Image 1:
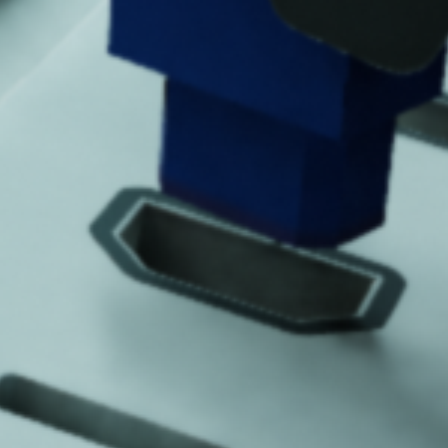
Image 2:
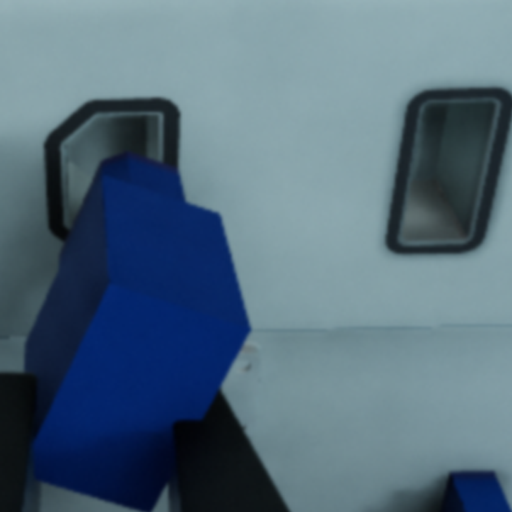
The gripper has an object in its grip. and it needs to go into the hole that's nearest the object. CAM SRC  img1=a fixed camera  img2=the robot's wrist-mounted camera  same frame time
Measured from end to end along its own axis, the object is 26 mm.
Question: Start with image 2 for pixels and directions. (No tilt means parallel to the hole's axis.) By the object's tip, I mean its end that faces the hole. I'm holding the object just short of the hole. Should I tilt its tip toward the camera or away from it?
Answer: Toward the camera.
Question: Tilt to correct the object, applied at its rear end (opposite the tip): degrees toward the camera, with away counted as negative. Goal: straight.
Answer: -8°
